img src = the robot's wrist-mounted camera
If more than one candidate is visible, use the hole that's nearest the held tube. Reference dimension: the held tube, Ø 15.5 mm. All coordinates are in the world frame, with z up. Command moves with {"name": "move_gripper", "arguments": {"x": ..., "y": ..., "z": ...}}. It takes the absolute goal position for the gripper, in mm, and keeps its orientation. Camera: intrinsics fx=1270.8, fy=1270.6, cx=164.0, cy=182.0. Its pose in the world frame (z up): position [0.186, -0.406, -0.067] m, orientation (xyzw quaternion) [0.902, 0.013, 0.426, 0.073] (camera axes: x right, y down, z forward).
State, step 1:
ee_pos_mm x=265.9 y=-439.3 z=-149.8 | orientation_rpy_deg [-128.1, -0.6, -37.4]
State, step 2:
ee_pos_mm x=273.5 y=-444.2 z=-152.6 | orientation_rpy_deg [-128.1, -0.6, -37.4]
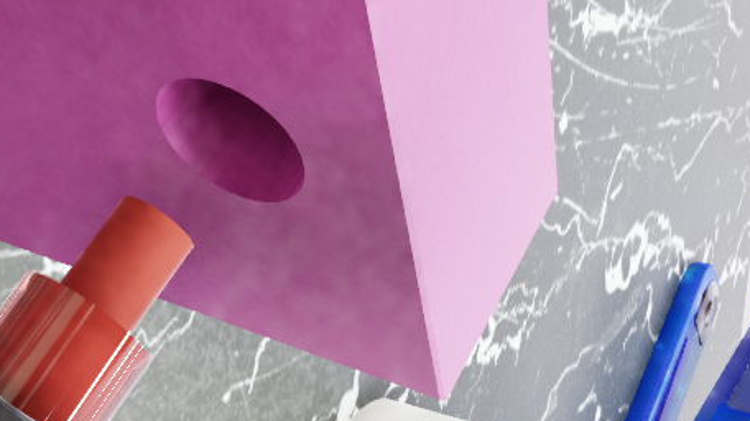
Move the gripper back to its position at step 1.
{"name": "move_gripper", "arguments": {"x": 265.9, "y": -439.3, "z": -149.8}}
